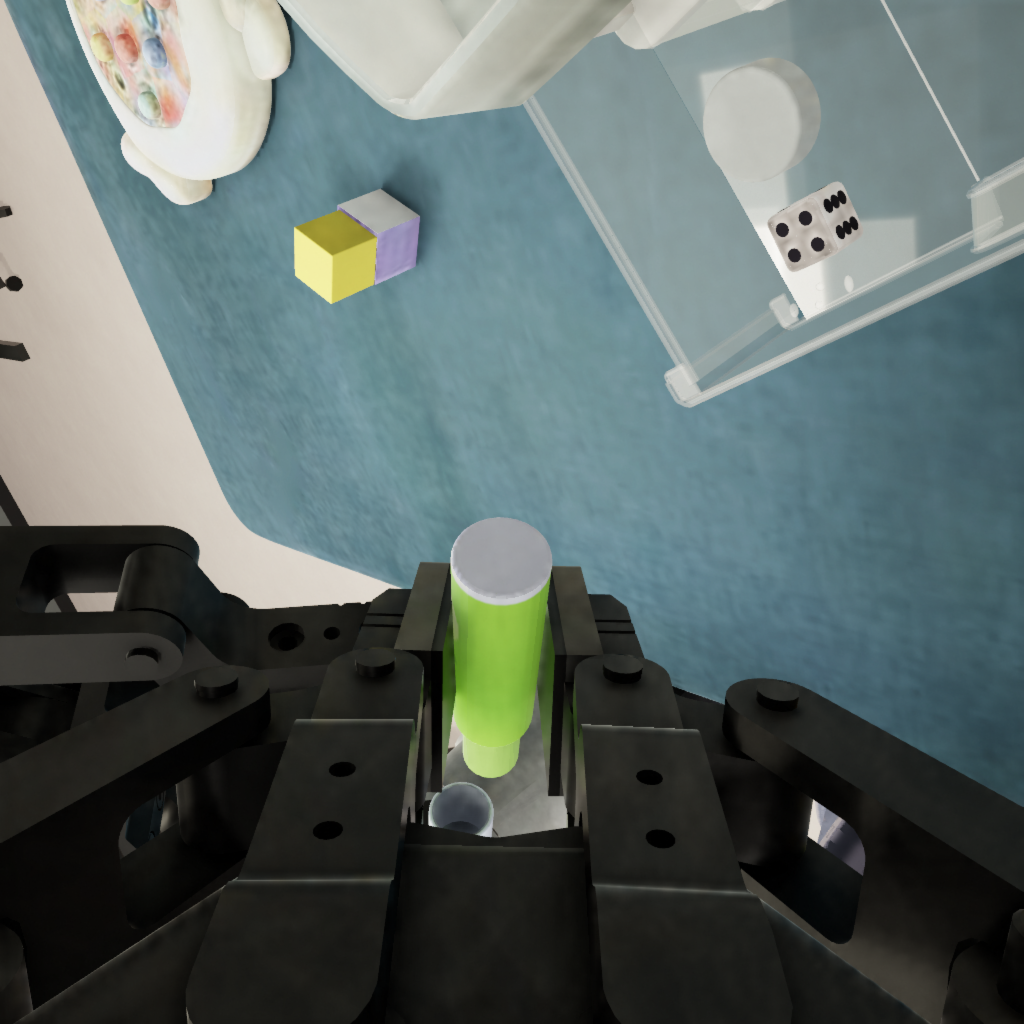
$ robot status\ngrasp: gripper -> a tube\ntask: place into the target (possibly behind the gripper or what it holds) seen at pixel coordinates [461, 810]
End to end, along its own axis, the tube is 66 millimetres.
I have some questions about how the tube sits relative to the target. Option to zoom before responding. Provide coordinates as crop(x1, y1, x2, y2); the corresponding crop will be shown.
crop(280, 540, 650, 910)
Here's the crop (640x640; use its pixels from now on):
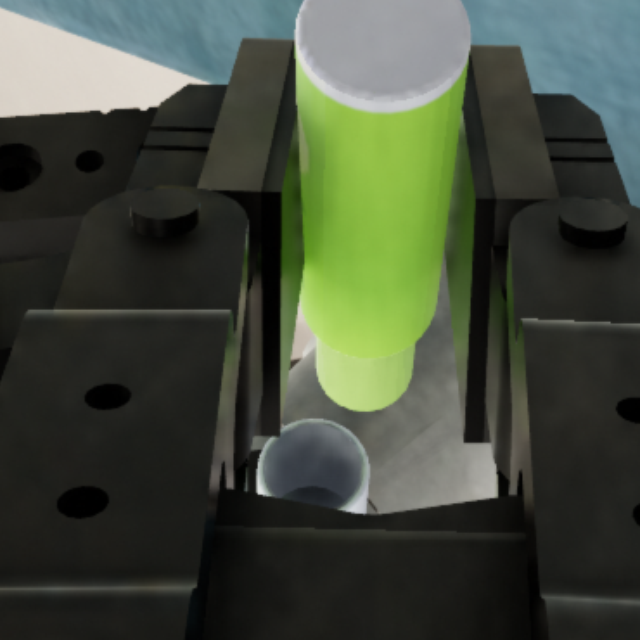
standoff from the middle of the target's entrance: 31.6 mm
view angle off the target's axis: 28°
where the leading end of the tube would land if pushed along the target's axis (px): [354, 495]
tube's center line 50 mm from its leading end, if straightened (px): [386, 80]

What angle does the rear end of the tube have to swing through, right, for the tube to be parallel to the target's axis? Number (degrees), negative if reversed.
1
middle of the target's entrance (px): [313, 467]
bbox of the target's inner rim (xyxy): [266, 423, 361, 513]
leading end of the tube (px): [364, 365]

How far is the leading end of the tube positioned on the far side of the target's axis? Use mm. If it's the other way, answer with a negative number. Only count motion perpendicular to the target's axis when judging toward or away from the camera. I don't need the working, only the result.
-3.6

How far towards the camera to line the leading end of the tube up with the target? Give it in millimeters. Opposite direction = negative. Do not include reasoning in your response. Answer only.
-3.6

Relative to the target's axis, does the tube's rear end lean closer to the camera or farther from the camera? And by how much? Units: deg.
closer, 7°

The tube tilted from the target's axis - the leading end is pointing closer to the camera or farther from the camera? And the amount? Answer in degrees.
farther, 7°
